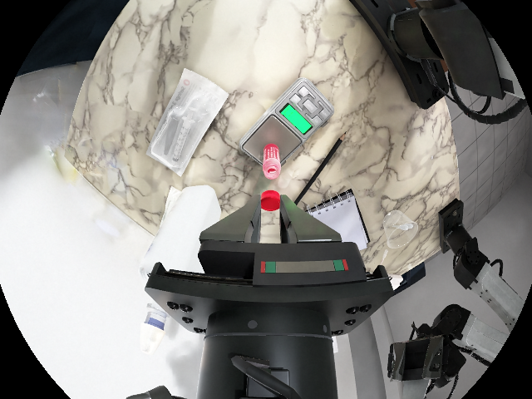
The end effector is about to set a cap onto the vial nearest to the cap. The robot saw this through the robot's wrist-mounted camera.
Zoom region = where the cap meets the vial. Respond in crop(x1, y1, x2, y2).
crop(220, 140, 320, 240)
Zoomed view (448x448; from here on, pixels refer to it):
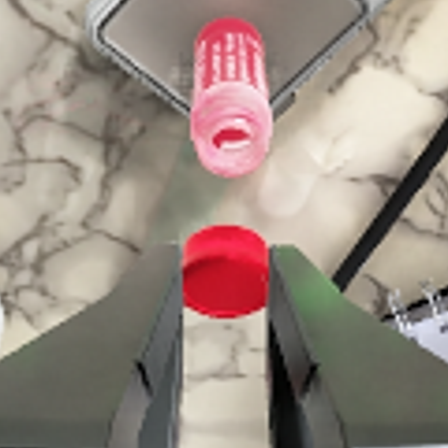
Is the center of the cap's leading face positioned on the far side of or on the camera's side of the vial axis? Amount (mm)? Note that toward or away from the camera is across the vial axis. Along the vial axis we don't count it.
far side, 3.4 mm
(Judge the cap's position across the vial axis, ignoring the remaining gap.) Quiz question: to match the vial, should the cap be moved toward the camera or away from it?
Toward it
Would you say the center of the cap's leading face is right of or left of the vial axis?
left
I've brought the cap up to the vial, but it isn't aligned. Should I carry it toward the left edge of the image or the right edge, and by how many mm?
The right edge, 1.7 mm
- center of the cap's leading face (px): [225, 252]
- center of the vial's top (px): [231, 147]
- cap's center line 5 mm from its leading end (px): [225, 273]
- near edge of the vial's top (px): [231, 115]
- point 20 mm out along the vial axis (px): [233, 194]
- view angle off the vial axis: 28.1 degrees
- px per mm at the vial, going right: 4.6
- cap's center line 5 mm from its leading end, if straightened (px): [225, 268]
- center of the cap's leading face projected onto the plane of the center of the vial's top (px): [224, 161]
